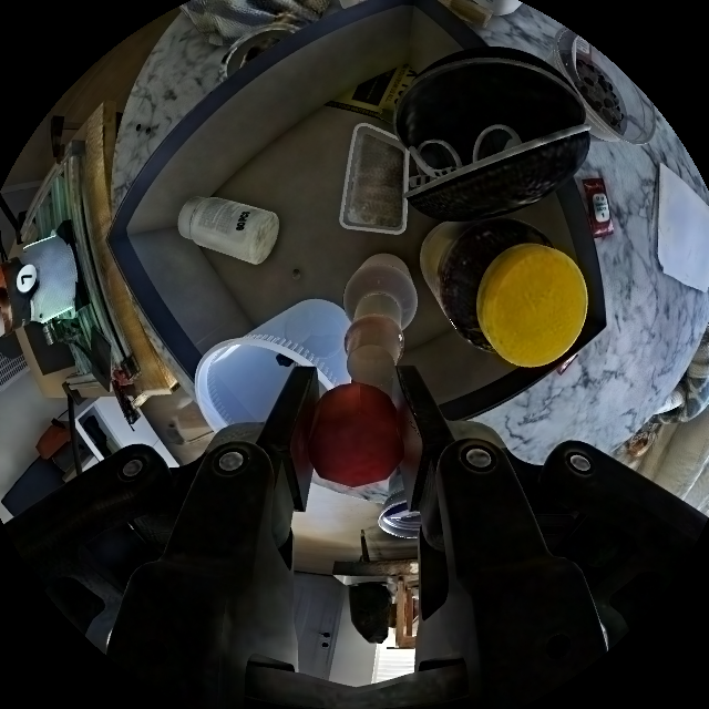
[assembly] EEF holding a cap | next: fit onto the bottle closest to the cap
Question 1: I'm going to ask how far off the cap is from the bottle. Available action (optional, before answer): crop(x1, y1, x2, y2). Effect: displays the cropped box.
crop(280, 280, 480, 480)
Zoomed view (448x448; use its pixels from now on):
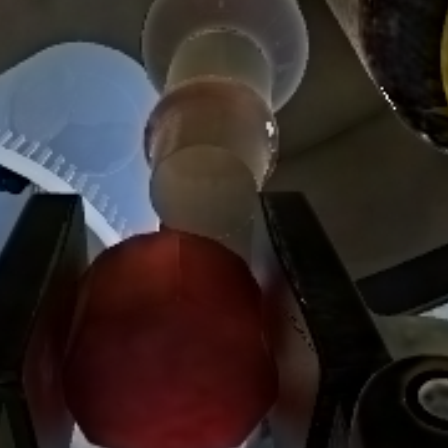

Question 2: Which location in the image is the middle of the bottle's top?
(203, 194)

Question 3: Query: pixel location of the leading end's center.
(167, 315)

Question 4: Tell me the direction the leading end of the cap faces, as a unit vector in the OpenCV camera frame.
[-0.01, -0.37, 0.93]

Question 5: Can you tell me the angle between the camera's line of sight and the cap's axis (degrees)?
36°

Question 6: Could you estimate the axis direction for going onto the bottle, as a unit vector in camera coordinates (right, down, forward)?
[0.13, -0.45, 0.88]

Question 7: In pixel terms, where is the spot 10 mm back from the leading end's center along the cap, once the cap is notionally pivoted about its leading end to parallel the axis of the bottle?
(156, 372)

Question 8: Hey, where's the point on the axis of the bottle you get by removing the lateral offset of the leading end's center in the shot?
(185, 307)

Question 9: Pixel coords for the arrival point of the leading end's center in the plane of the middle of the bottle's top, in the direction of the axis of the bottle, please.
(190, 202)

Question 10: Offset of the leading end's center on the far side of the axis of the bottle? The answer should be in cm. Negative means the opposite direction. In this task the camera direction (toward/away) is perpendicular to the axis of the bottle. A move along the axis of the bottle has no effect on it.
0.19

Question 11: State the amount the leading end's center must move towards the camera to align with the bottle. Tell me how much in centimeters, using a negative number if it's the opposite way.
0.19

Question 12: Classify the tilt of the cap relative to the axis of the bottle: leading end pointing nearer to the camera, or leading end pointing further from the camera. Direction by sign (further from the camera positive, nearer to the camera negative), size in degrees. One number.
6

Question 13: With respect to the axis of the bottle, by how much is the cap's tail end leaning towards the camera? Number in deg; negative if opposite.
6

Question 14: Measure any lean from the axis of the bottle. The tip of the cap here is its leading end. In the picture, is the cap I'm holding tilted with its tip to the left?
Yes
